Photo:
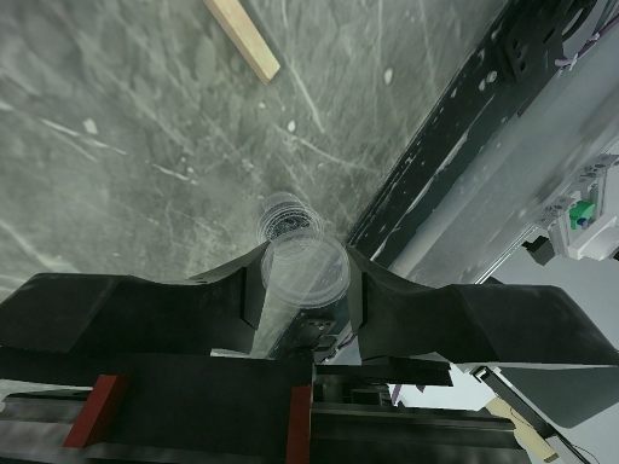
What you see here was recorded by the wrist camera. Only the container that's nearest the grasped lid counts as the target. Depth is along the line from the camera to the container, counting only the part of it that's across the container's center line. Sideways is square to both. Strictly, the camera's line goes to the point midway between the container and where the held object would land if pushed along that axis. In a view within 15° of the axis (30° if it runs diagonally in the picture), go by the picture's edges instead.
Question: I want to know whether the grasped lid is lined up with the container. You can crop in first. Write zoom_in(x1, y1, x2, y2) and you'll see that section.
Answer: zoom_in(230, 180, 380, 330)
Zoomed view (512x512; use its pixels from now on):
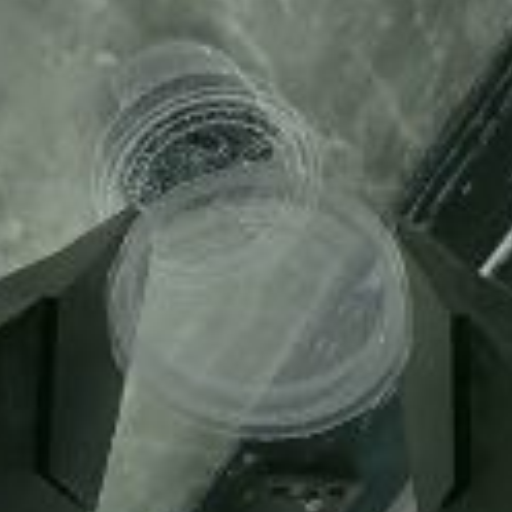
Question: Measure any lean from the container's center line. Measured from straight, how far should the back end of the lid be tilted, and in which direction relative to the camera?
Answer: 11°, away from the camera
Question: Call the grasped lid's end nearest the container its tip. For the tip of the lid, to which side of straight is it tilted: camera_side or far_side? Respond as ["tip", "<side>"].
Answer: ["tip", "far_side"]
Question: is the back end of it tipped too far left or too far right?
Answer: left
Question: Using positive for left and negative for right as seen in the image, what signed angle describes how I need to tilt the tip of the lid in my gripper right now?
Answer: 20°
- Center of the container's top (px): (217, 195)
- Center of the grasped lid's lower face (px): (260, 293)
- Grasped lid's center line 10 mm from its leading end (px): (257, 326)
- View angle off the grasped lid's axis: 39°
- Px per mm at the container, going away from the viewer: 3.2
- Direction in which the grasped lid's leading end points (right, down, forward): [0.05, -0.47, 0.88]
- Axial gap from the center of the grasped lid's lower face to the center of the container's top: 39.6 mm
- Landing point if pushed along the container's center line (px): (209, 197)
